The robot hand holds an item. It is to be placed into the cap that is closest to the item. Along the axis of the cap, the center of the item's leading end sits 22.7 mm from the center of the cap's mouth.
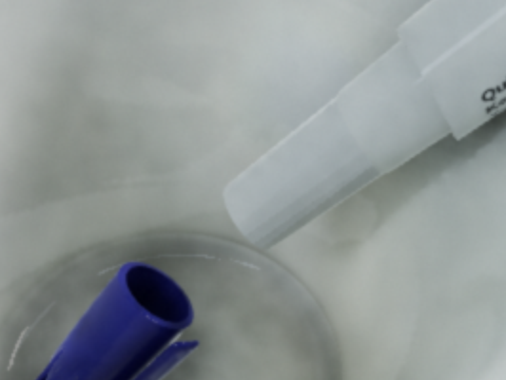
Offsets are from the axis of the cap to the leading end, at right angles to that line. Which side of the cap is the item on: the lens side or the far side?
the lens side
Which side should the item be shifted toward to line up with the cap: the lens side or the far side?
the far side
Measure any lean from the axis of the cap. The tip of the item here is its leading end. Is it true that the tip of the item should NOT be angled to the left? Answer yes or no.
yes
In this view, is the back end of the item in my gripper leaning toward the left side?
No
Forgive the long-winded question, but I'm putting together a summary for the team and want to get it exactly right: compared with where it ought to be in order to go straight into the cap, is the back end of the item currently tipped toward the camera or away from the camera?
Toward
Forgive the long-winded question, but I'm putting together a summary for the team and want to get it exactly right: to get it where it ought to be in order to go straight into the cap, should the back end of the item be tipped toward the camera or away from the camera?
Away
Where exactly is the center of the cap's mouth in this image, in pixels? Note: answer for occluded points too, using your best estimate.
(158, 293)
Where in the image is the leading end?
(250, 217)
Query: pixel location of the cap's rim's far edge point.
(171, 280)
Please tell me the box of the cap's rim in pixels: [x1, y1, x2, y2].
[125, 265, 188, 322]
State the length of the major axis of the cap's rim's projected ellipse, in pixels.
75 px
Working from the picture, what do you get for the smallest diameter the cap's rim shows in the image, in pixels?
38 px
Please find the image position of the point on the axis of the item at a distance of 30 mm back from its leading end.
(427, 86)
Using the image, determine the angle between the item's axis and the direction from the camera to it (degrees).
66 degrees
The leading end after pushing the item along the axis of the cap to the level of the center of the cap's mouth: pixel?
(166, 307)
